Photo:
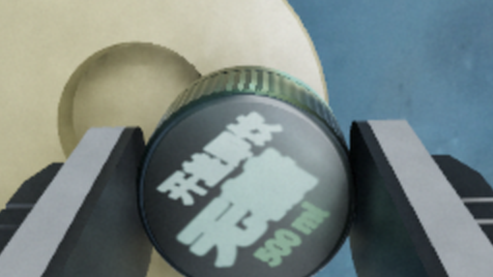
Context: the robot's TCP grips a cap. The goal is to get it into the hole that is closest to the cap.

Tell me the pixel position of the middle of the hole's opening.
x=136, y=122
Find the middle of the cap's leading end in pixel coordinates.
x=248, y=156
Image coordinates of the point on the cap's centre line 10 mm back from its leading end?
x=248, y=183
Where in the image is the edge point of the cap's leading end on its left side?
x=155, y=155
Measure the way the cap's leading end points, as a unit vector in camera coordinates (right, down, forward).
[0.07, -0.21, 0.98]
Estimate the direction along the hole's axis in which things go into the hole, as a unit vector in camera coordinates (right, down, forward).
[0.06, -0.05, 1.00]
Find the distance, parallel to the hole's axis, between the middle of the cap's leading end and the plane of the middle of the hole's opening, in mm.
Can't tell exactly from nearly end-on: probably 9 to 21 mm. A side view would help.
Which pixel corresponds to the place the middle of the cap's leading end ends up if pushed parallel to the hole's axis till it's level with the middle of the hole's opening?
x=248, y=136
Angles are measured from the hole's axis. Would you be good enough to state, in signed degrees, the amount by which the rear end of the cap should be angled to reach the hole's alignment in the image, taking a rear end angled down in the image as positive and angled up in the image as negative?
-9°
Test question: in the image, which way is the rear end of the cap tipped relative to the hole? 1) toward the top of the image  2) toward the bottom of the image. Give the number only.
2
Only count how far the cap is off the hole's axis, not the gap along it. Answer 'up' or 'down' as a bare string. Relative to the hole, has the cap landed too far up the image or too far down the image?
down
